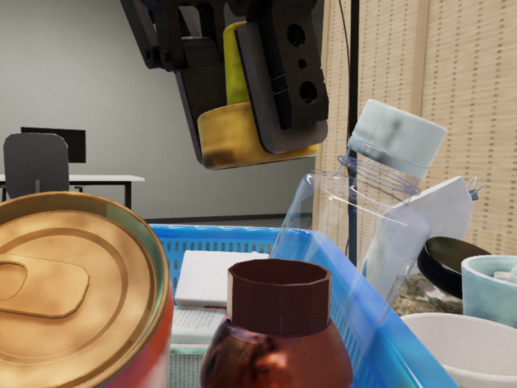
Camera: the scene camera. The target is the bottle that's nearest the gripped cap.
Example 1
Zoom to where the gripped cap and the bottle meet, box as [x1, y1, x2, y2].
[170, 110, 380, 320]
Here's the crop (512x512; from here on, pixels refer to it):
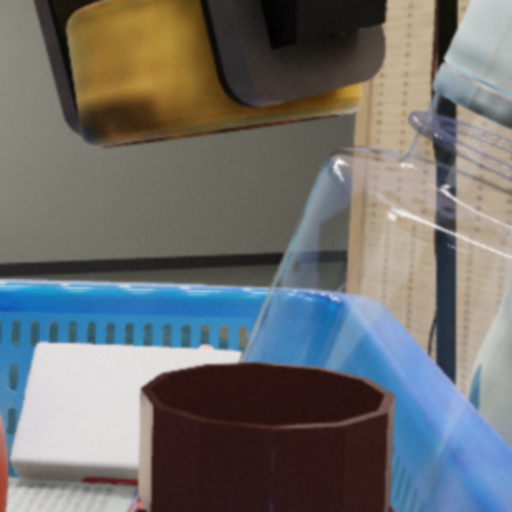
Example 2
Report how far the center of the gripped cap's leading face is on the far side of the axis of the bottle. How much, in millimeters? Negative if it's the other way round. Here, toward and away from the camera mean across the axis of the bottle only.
9.5
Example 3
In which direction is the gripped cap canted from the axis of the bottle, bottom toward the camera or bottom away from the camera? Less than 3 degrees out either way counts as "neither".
neither
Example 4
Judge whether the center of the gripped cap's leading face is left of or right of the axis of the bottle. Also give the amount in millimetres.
left, 7.2 mm
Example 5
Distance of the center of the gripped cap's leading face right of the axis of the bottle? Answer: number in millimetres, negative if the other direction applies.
-7.2
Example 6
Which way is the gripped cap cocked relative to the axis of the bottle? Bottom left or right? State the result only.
right
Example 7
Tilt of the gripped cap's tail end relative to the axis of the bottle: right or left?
left
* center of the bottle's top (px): (267, 391)
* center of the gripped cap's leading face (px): (223, 131)
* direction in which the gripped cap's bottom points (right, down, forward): [0.14, 0.99, 0.05]
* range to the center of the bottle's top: 14.7 cm
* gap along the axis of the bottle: 36.0 mm
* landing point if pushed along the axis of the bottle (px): (217, 373)
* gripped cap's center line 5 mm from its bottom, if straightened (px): (224, 96)
